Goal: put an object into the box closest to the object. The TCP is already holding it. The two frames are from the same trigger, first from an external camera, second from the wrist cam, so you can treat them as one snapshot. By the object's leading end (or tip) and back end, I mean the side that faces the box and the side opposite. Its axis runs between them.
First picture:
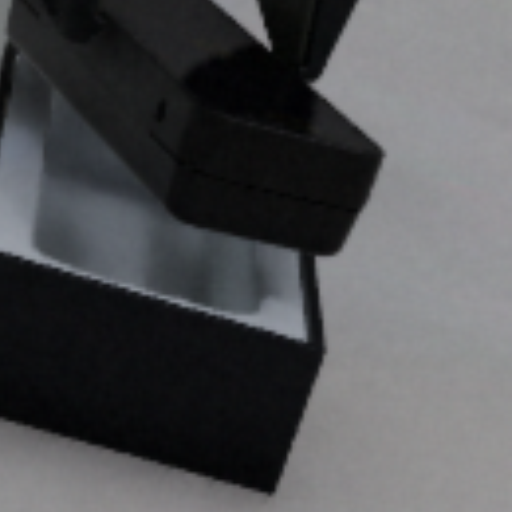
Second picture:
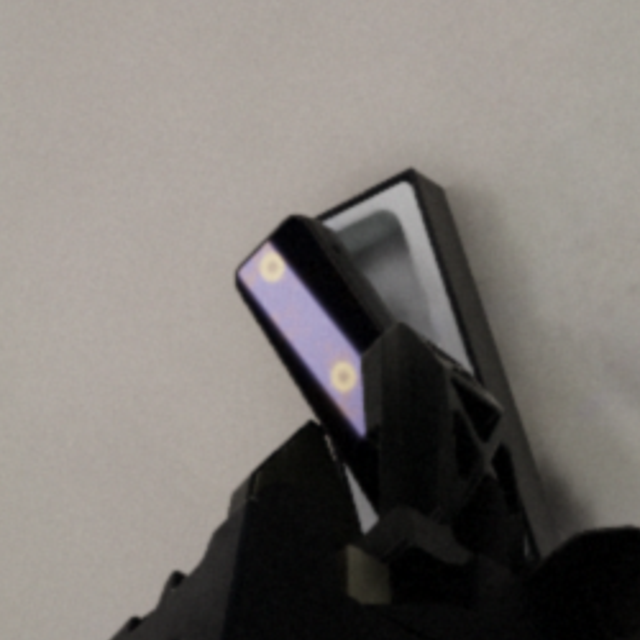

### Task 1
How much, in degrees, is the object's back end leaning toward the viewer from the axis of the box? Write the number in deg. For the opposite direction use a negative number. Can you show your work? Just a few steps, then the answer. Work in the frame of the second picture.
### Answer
If it were straight, the object would be seen about 28° from end-on
It's seen about 27° from end-on
Its back end leans 28 - 27 = 1° toward the viewer, so its leading end points away from the viewer
=> 1

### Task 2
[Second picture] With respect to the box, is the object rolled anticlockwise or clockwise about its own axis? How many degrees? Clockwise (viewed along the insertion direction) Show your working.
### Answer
Across its leading end, its midline runs from (298, 252) to (484, 528)
Matched to the box, that would run from (335, 225) to (438, 549)
So it's rolled about 18° anticlockwise
=> Anticlockwise, 18°

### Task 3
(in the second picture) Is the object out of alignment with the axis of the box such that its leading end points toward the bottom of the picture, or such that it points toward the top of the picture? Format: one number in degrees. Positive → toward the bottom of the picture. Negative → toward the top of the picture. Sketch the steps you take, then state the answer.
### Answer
Leading end at (384, 380)
10 mm back along its center line: (365, 382)
If it were straight, that would be at (365, 379)
The difference has a component of 2.4 px toward the bottom of the picture
At about 4.22 px/mm, that's 2.4 / 4.22 = 0.6 mm
Its back end leans asin(0.6 / 10) = 3° that way, so its leading end points toward the top of the picture
=> -3
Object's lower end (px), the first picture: (160, 141)
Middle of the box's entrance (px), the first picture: (152, 176)
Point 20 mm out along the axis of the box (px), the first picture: (197, 44)
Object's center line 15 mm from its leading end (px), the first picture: (195, 41)
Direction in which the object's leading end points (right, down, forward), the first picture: [-0.35, 0.92, 0.18]
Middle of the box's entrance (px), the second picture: (392, 382)
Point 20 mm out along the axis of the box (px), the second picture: (353, 381)
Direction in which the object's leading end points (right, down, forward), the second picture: [0.45, 0.03, 0.89]
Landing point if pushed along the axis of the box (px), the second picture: (394, 380)
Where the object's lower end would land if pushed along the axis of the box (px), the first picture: (148, 176)
